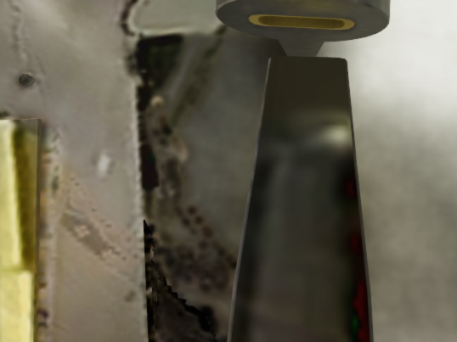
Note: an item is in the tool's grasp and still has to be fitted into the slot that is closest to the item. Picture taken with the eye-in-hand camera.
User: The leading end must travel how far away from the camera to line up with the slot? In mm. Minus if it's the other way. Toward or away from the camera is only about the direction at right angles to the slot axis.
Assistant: 2.8
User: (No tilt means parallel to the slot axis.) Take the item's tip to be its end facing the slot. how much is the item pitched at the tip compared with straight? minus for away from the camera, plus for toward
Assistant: -9°
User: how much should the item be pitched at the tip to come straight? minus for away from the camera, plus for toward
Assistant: +9°
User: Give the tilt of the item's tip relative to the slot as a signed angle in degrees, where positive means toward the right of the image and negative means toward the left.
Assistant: -2°
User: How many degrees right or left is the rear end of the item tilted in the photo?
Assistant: 2° right.
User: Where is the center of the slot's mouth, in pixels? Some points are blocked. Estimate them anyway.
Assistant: (301, 22)
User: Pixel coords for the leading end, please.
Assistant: (307, 61)
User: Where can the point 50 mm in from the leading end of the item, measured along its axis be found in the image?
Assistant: (303, 205)
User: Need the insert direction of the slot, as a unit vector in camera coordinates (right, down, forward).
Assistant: [0.07, -0.99, 0.12]
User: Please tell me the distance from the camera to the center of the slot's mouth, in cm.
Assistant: 17.3 cm
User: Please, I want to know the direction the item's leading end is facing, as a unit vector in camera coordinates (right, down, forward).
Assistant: [0.05, -0.96, 0.27]
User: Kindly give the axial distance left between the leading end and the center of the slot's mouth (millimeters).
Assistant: 15.0 mm
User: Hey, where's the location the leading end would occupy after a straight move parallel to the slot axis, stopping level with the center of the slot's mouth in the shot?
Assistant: (310, 20)
